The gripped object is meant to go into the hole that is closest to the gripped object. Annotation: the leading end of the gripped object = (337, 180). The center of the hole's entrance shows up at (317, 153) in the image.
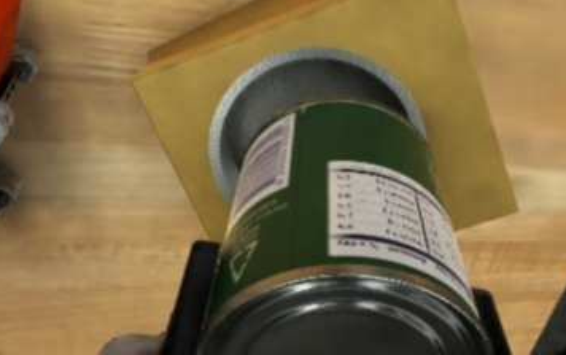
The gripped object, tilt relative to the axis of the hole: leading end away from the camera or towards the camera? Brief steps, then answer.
If it were straight, the gripped object would be seen about 27° from end-on
It's seen about 36° from end-on
Its tail end leans 36 - 27 = 9° away from the camera, so its leading end points towards the camera
=> towards
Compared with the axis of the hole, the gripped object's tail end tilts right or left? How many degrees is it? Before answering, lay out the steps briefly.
Leading end at (337, 180)
50 mm back along its center line: (340, 295)
If it were straight, that would be at (338, 270)
The difference has a component of 2.8 px right
At about 3.88 px/mm, that's 2.8 / 3.88 = 0.7 mm
Its tail end leans asin(0.7 / 50) = 1° that way, so its leading end points left
=> 1 degree right
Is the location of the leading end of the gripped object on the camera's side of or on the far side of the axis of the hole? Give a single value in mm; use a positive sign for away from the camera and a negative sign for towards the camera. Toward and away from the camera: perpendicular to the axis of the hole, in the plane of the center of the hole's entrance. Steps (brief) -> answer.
Leading end at (337, 180), hole at (317, 153)
Gap along the axis ≈ 8.2 mm
Pushed straight in, it lands at (337, 170)
Its miss has a component of 16.4 px away from the camera
Scale that way ≈ 2.58 px/mm
Offset = 16.4 / 2.58 = 6.4 mm
=> +6.4
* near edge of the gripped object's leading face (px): (340, 94)
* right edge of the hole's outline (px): (415, 156)
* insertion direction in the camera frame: [0.02, -0.31, 0.95]
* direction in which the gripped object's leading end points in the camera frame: [0.00, -0.47, 0.88]
